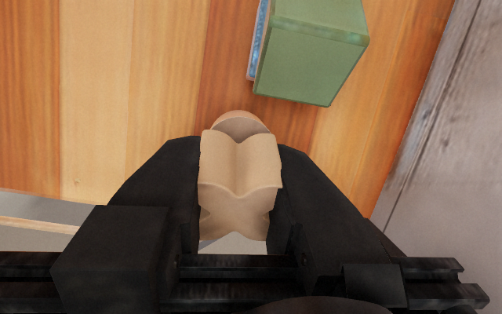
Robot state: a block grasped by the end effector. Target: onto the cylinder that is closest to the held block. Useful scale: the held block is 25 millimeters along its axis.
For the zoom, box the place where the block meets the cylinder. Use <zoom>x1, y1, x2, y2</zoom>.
<zoom>110, 30, 300, 220</zoom>
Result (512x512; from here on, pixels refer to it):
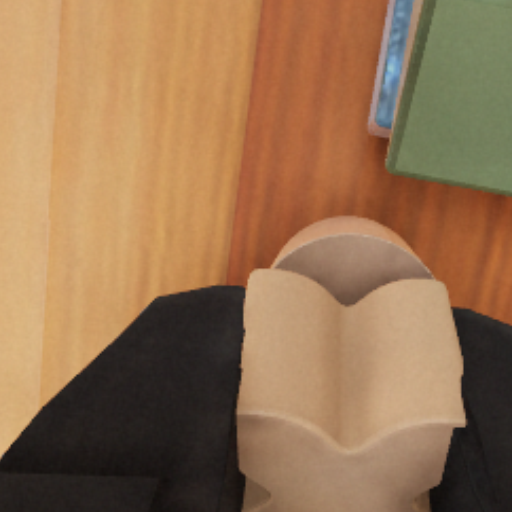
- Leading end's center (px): x=342, y=351
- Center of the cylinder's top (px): x=350, y=336
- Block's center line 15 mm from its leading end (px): x=343, y=432
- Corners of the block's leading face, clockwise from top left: x=247, y=264, x=449, y=278, x=421, y=421, x=250, y=414
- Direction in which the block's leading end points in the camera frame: [-0.05, -0.61, 0.79]
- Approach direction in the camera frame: [-0.06, -0.26, 0.96]
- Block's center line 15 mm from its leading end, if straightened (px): x=344, y=388
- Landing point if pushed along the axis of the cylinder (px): x=342, y=339
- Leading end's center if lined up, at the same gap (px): x=351, y=347
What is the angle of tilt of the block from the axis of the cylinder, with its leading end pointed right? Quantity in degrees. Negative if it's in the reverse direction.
1
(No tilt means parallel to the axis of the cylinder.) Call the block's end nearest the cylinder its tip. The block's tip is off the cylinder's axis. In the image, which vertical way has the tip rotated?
Up
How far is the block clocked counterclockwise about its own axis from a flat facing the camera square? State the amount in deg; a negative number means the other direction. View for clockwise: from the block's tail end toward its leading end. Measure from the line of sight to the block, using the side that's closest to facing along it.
-4
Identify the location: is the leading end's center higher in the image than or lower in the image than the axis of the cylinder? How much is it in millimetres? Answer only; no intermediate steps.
0.5 mm lower
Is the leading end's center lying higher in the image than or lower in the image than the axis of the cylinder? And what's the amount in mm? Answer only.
0.5 mm lower
